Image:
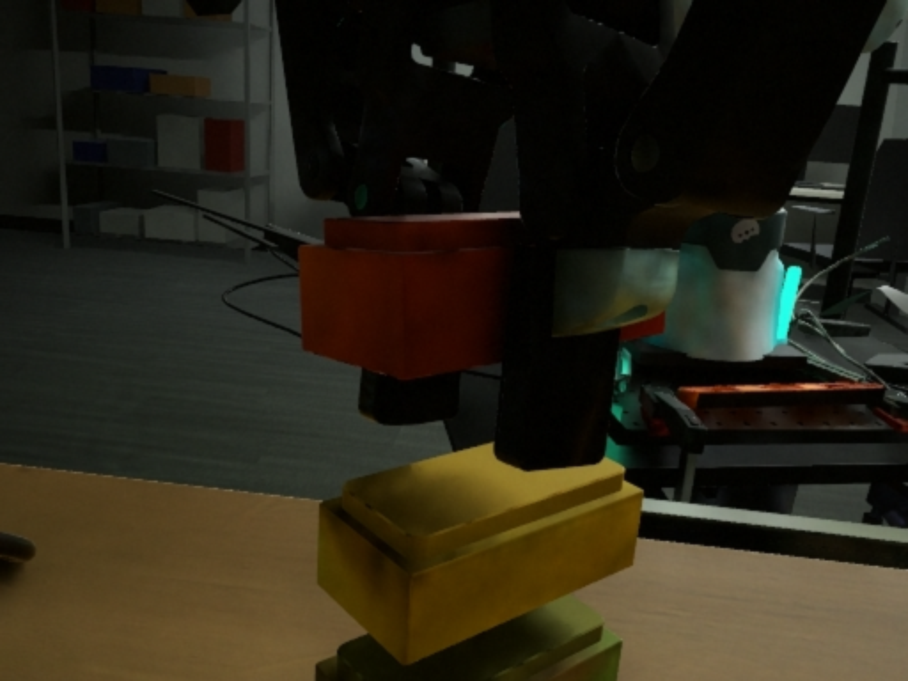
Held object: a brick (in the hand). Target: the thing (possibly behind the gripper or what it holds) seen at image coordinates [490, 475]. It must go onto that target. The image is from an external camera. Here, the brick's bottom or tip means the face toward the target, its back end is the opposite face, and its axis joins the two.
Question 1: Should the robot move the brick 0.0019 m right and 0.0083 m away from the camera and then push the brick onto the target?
No. Tilt the brick's back end 5° right and 6° towards the camera, pivoting on its bottom. Then make that move, and guide it straight on.
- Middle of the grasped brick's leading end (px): [491, 341]
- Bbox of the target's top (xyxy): [334, 427, 632, 541]
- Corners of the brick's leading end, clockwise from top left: [300, 350], [550, 315], [666, 333], [402, 381]
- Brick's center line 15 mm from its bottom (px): [491, 262]
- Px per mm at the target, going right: 4.8
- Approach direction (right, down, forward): [-0.07, 0.96, 0.28]
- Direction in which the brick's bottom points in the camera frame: [0.01, 0.98, 0.18]
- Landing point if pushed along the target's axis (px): [479, 491]
